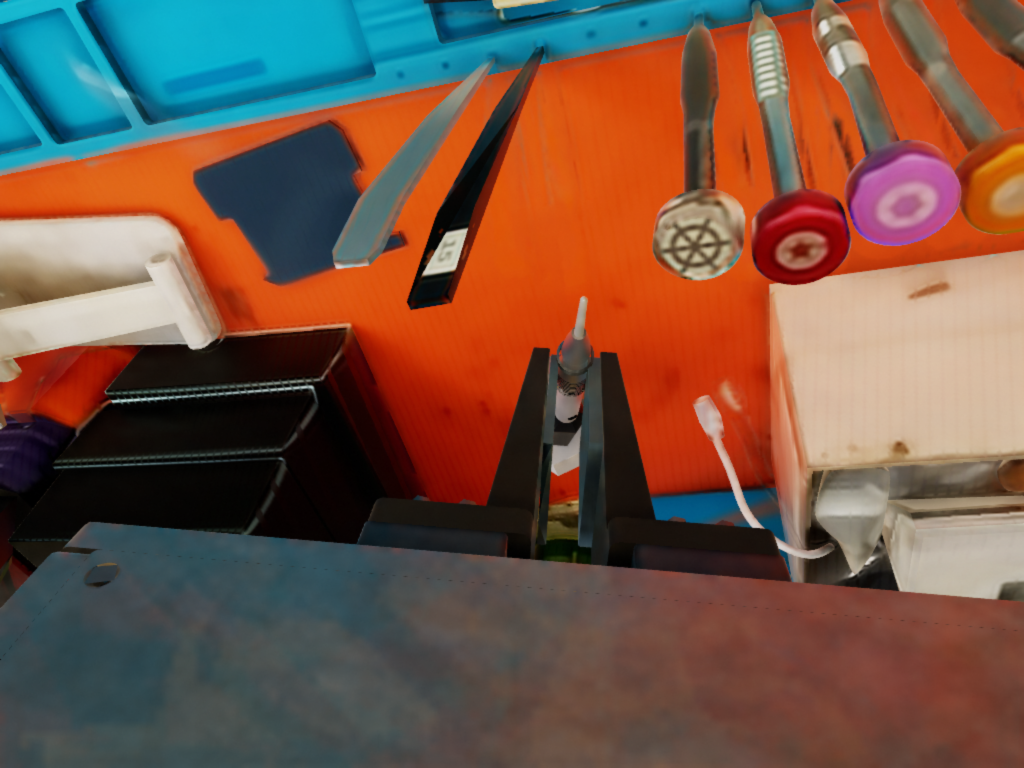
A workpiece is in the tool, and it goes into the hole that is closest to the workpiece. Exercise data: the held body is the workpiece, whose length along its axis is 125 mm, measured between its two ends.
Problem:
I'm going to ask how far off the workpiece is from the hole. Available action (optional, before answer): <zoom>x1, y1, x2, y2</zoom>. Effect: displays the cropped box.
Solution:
<zoom>500, 370, 630, 500</zoom>
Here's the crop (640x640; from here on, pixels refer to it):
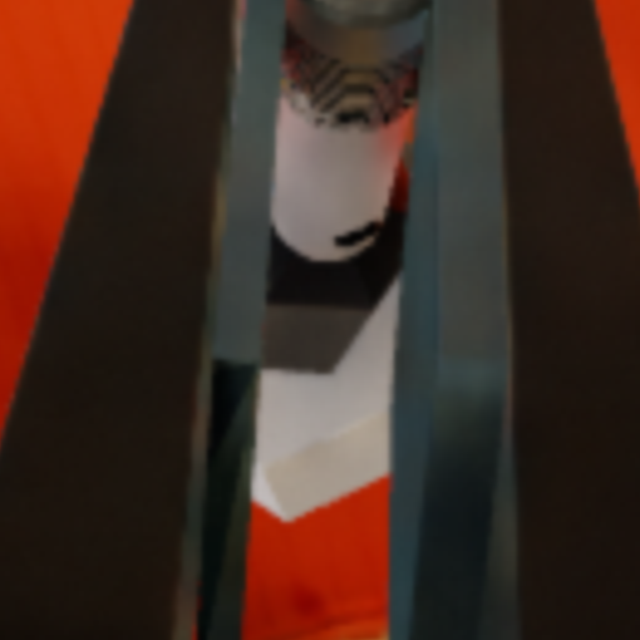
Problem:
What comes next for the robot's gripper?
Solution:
Tilt the workpiece's tail end 5 deg to the left and 4 deg toward the top of the picture, pivoting on its leading end. Move the workpiece 3.7 mm to the left and 2.5 mm toward the bottom of the picture. Then slide it straight in.
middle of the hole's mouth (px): (277, 264)
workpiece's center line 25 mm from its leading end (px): (335, 156)
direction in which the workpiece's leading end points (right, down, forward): [0.05, 0.21, 0.98]
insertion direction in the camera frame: [0.14, 0.28, 0.95]
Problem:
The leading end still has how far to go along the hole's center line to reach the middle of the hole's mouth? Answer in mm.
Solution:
Can't tell exactly when looking along the axis: probably 0 to 25 mm. A side view would settle it.
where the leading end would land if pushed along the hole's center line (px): (327, 228)
